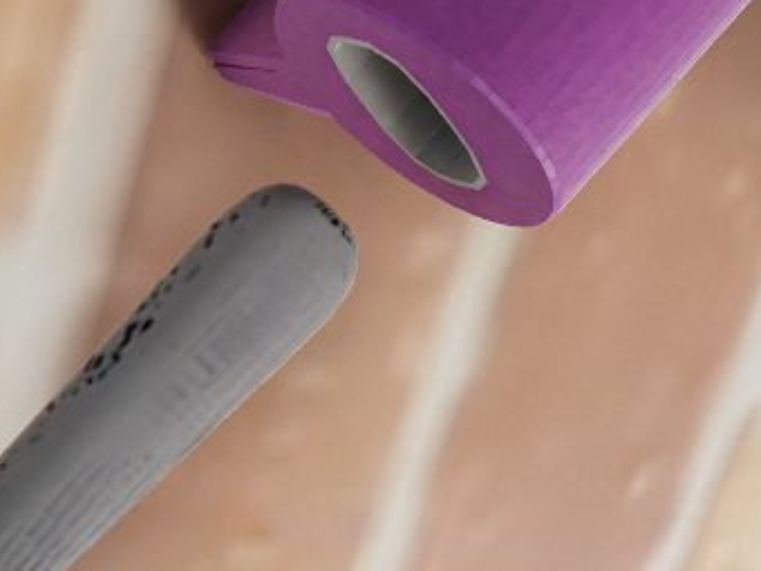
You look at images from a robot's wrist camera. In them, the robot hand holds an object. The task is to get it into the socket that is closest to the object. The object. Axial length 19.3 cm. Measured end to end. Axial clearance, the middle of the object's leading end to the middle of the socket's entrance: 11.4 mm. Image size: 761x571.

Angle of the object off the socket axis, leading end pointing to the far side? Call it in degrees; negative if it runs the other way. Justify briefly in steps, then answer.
If it were straight, the object would be seen about 75° from end-on
It's seen about 82° from end-on
Its rear end leans 82 - 75 = 7° to the far side, so its leading end points to the near side
Answer: -7
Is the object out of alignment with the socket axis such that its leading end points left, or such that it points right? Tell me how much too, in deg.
2° right
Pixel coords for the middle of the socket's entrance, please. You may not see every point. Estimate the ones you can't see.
(406, 114)
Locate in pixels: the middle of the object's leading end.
(329, 211)
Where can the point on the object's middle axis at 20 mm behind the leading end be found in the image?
(178, 365)
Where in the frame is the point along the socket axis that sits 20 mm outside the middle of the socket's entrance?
(261, 273)
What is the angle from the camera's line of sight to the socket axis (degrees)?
71
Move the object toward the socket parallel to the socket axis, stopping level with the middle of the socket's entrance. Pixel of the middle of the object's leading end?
(412, 119)
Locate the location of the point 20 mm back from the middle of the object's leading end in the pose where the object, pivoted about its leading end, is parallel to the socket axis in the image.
(185, 370)
